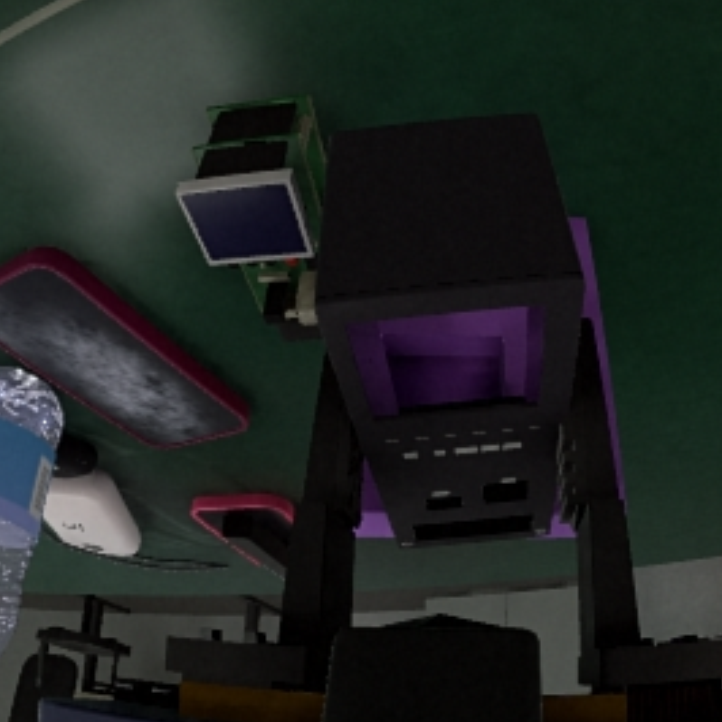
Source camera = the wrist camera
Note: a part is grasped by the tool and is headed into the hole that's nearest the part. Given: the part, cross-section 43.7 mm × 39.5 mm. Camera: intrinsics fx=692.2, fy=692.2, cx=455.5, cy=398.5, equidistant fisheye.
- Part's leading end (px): x=467, y=470
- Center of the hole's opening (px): x=438, y=396
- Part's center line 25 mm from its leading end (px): x=463, y=423
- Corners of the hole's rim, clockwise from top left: x=375, y=333, x=503, y=335, x=509, y=465, x=366, y=463
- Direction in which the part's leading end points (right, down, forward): [0.06, 0.55, 0.83]
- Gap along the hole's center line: 4.8 mm
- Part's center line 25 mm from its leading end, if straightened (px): x=473, y=428
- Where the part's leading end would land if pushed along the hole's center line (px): x=466, y=477
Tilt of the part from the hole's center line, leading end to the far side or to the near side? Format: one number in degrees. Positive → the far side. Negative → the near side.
-3.3
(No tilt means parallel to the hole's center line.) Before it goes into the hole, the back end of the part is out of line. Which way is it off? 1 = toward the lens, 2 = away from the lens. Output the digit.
2
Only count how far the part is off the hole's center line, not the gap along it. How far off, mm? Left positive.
-9.9 mm
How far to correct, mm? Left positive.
9.9 mm
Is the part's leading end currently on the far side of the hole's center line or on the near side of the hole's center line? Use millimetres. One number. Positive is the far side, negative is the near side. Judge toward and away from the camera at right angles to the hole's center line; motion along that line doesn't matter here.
-25.4
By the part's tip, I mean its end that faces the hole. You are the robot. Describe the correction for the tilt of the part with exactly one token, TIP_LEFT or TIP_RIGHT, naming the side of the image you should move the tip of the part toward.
TIP_LEFT
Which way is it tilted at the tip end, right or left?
right
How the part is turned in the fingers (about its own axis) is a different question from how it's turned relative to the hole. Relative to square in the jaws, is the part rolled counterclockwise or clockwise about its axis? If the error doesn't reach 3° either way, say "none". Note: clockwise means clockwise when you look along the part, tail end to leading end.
Counterclockwise
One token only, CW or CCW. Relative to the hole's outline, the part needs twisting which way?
CW
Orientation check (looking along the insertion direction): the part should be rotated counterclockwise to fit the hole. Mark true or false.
False
